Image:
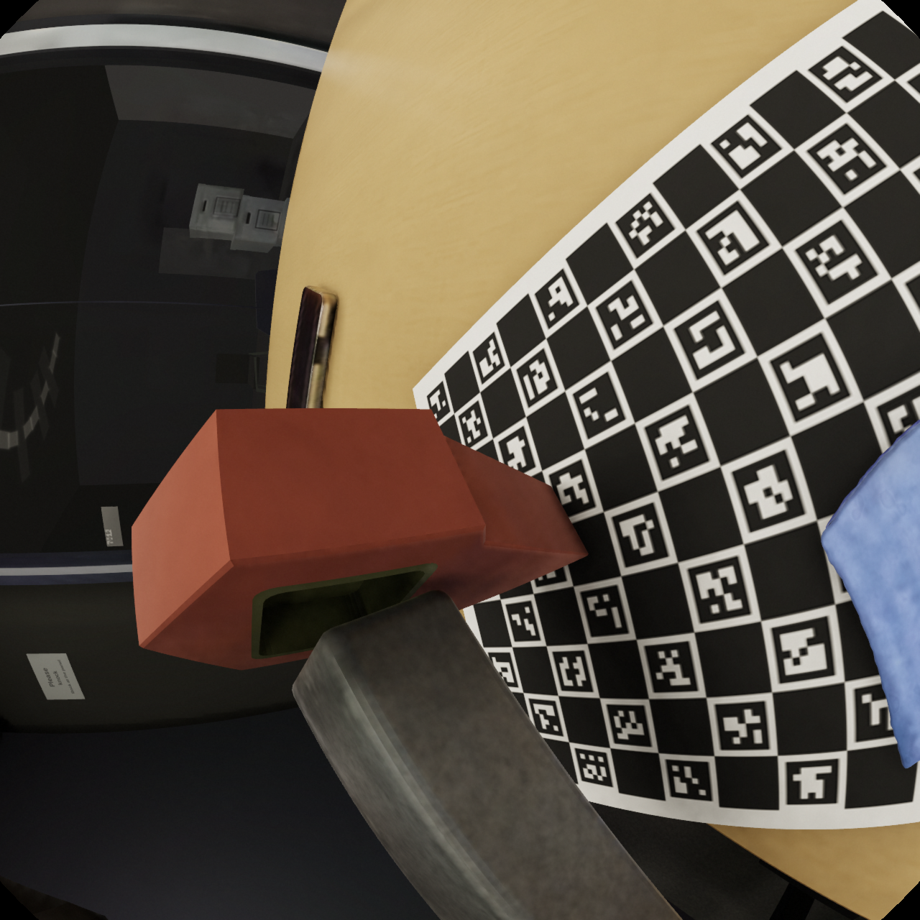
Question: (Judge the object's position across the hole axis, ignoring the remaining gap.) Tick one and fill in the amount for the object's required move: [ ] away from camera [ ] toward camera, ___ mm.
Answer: Toward camera, 1.6 mm

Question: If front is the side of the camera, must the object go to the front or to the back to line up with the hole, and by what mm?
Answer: To the front, 1.6 mm.

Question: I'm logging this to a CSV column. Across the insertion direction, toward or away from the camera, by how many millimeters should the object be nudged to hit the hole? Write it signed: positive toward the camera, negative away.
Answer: 1.6

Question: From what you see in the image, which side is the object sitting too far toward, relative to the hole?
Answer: The right

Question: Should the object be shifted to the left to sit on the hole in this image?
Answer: Yes

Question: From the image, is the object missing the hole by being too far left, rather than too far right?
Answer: No

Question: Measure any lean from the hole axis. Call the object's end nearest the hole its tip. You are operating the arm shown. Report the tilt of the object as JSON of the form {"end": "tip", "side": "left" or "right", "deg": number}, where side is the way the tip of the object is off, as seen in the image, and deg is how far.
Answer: {"end": "tip", "side": "left", "deg": 9}

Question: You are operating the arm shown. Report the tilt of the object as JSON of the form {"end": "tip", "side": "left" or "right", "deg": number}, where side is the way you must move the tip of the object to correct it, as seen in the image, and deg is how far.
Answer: {"end": "tip", "side": "right", "deg": 9}
